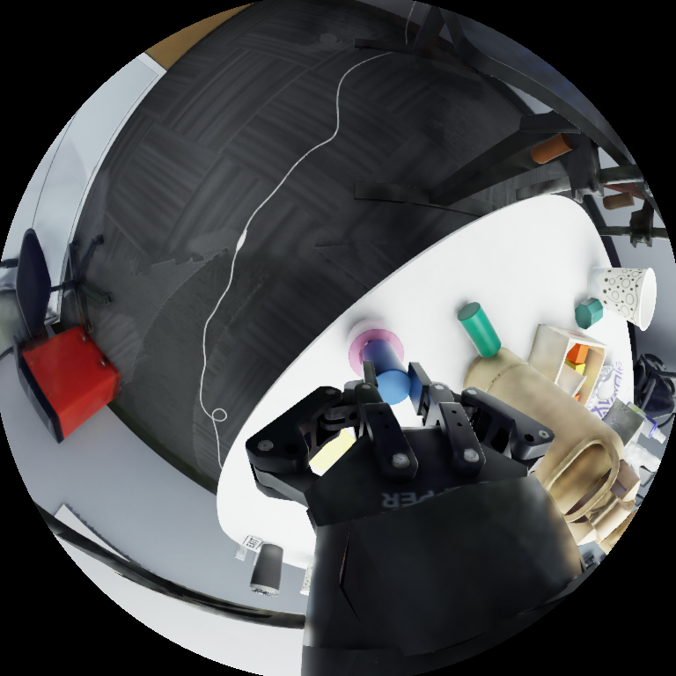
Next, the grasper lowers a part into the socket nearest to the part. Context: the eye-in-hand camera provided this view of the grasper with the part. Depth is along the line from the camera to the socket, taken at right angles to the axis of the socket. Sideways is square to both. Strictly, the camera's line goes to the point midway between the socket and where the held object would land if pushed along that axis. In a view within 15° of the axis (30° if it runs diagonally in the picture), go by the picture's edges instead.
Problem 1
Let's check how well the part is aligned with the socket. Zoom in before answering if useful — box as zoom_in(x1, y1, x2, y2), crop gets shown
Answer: zoom_in(330, 310, 430, 410)
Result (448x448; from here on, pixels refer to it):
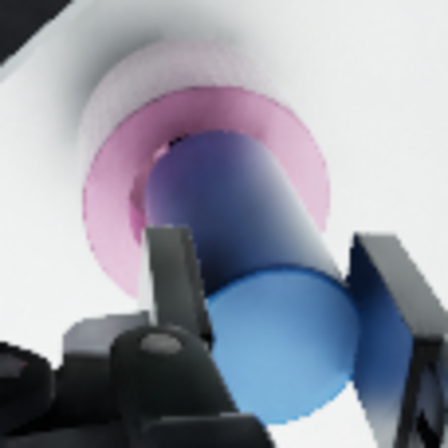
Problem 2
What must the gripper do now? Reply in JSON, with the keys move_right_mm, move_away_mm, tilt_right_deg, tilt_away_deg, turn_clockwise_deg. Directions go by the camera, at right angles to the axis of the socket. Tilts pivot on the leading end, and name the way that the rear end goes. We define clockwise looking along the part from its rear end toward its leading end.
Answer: {"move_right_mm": -2.1, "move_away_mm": 3.5, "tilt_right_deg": 0, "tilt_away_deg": -1, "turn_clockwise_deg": 0}
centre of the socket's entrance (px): (208, 207)
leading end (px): (215, 195)
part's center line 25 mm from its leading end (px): (235, 248)
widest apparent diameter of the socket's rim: 161 px
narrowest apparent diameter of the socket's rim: 146 px
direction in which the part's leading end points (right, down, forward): [0.01, -0.33, 0.94]
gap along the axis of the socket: 3.1 mm
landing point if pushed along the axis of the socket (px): (212, 189)
